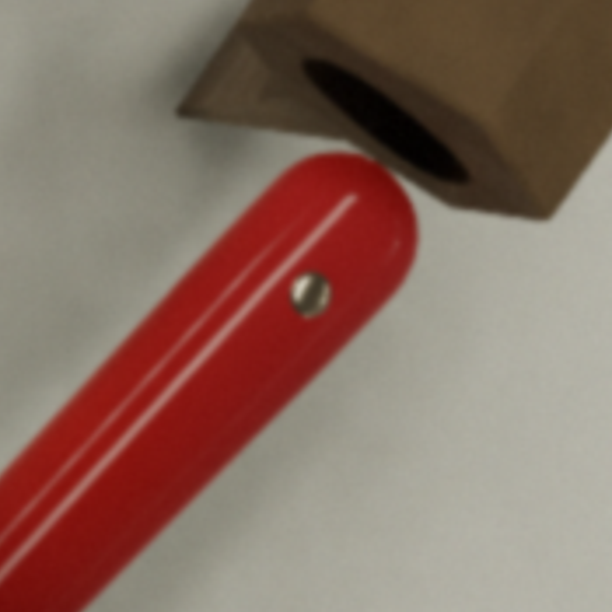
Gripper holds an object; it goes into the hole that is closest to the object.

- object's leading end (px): (390, 180)
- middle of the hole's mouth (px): (385, 122)
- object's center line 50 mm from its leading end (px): (58, 525)
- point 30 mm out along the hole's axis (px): (214, 368)
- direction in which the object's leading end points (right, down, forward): [0.69, -0.71, 0.12]
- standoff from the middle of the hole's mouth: 3 mm
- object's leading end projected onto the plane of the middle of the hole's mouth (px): (409, 153)
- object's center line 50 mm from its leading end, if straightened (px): (118, 569)

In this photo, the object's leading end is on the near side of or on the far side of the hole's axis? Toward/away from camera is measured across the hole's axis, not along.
far side

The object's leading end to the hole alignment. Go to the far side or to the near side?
near side

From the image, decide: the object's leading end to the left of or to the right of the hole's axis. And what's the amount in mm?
right, 4 mm

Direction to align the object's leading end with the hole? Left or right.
left

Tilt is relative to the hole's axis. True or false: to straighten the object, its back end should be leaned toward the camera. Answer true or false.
false

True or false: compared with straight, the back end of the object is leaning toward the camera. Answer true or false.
true

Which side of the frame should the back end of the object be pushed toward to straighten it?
Right

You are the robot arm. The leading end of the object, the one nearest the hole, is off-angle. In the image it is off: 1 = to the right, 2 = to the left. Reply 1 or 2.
1
